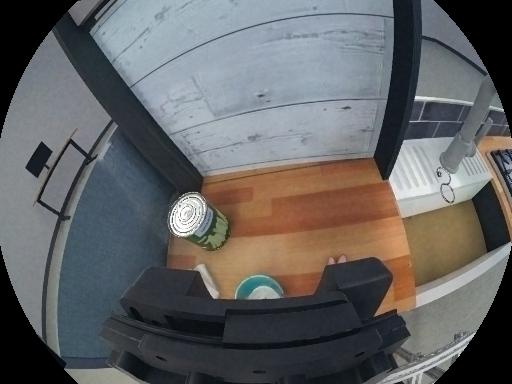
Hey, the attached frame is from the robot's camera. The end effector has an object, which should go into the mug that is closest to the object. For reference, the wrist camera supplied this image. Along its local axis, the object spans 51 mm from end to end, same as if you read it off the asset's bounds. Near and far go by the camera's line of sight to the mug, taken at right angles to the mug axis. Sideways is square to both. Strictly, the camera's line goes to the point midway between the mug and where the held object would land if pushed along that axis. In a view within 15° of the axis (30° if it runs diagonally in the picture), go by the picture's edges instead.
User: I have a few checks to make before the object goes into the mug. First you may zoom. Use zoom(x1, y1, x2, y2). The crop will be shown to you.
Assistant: zoom(210, 230, 340, 360)
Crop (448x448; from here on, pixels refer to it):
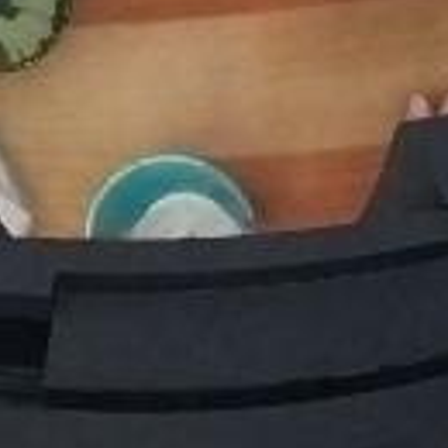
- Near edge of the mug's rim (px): (249, 224)
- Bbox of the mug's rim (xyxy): [89, 159, 250, 318]
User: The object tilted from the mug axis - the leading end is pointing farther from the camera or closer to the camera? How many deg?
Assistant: Unclear from this view: somewhere between 7 deg farther and 38 deg farther. A closer look or another angle would help.
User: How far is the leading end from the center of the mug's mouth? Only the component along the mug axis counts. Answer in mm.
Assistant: Unclear at this size: about 0 to 22 mm. A closer look would settle it.
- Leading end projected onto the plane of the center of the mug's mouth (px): (189, 235)
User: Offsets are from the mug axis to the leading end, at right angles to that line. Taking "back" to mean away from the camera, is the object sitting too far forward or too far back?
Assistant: too far forward
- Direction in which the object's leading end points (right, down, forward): [0.04, 0.46, 0.89]
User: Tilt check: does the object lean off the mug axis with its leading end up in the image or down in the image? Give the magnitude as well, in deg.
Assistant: Hard to tell from this view: somewhere between 31 deg up and 1 deg down. I'd look again from closer, or from another side.
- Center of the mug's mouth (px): (167, 239)
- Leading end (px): (185, 236)
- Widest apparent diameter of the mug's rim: 161 px
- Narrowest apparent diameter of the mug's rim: 157 px
